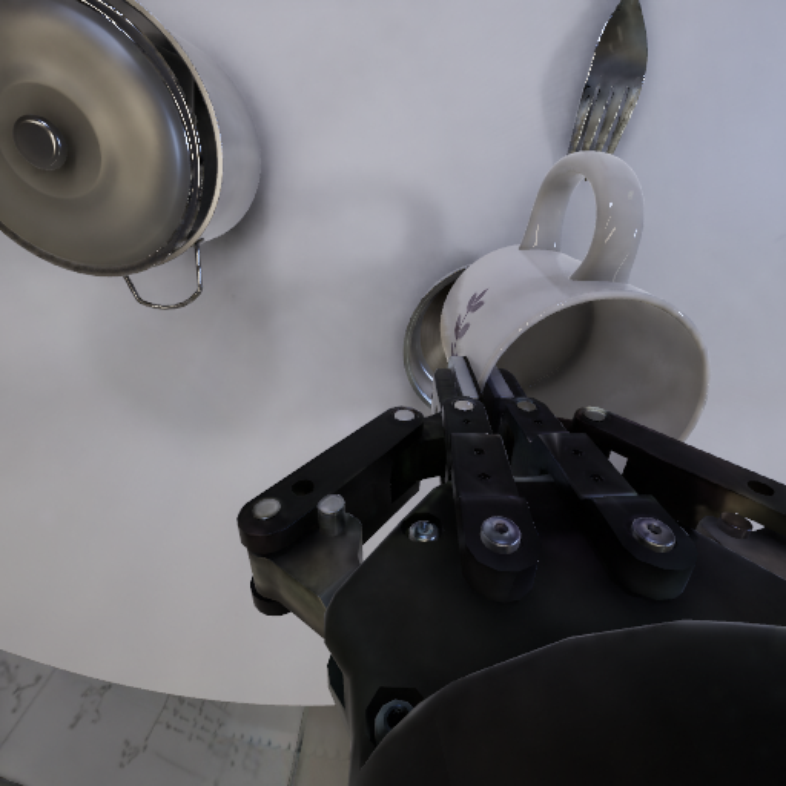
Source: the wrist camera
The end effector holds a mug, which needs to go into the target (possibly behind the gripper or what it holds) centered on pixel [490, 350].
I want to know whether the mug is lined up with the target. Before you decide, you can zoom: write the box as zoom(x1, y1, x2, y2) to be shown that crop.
zoom(250, 80, 660, 490)
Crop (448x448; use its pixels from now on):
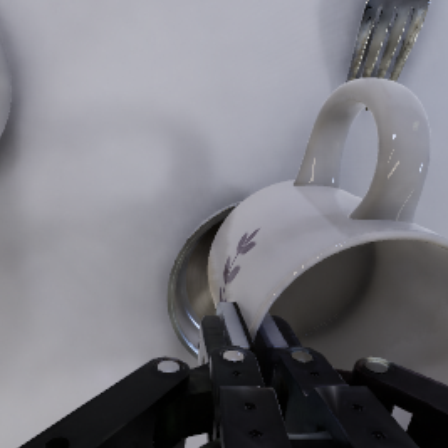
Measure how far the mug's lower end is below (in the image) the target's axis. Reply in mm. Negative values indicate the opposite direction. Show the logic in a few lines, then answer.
Leading end at (289, 265), target at (262, 296)
Gap along the axis ≈ 0.5 mm
Pushed straight in, it lands at (289, 265)
Its miss has a component of 30.8 px up in the image
Scale that way ≈ 1.89 px/mm
Offset = 30.8 / 1.89 = 16.3 mm
Answer: -16.3
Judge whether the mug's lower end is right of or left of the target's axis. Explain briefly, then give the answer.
Leading end at (289, 265), target at (262, 296)
Gap along the axis ≈ 0.5 mm
Pushed straight in, it lands at (289, 265)
Its miss has a component of 22.9 px right
Scale that way ≈ 1.97 px/mm
Offset = 22.9 / 1.97 = 11.6 mm
Answer: right
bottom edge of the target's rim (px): (254, 374)
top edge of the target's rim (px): (273, 203)
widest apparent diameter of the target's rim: 186 px
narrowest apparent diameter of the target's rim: 164 px
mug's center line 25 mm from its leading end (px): (304, 282)
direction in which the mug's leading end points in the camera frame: [-0.01, -0.45, 0.89]
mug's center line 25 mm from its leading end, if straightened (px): (304, 283)
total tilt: 1 deg
